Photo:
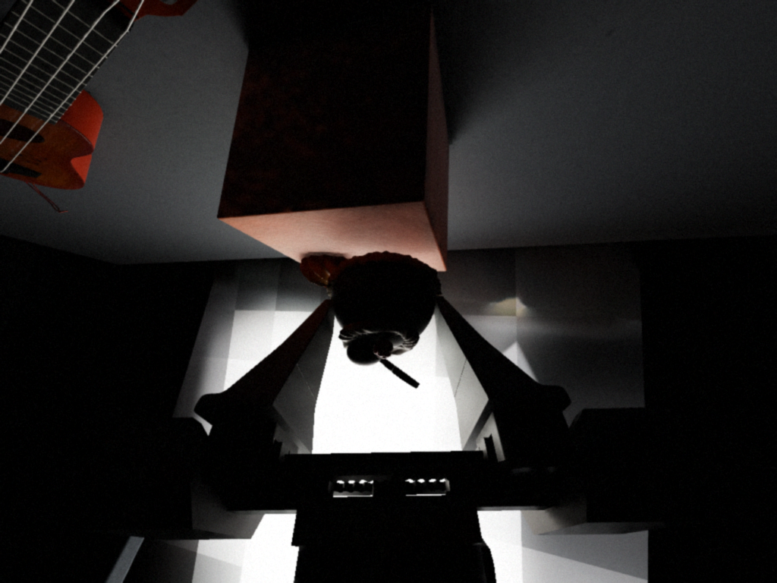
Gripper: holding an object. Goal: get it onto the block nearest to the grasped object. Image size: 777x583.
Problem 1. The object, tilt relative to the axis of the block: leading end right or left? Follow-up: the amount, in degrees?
1° left

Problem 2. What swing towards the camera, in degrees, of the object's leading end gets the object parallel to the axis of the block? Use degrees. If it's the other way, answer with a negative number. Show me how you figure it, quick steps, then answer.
If it were straight, the object would be seen about 78° from end-on
It's seen about 57° from end-on
Its rear end leans 78 - 57 = 21° closer to the camera, so its leading end points farther from the camera
Answer: 21
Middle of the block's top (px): [353, 249]
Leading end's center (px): [384, 286]
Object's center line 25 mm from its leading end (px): [384, 325]
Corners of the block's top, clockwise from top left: [214, 218], [424, 199], [447, 271], [318, 273]
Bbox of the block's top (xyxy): [214, 199, 447, 273]
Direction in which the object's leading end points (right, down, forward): [0.00, -0.84, 0.54]
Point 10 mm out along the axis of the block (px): [351, 266]
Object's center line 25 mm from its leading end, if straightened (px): [381, 329]
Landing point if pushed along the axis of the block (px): [386, 252]
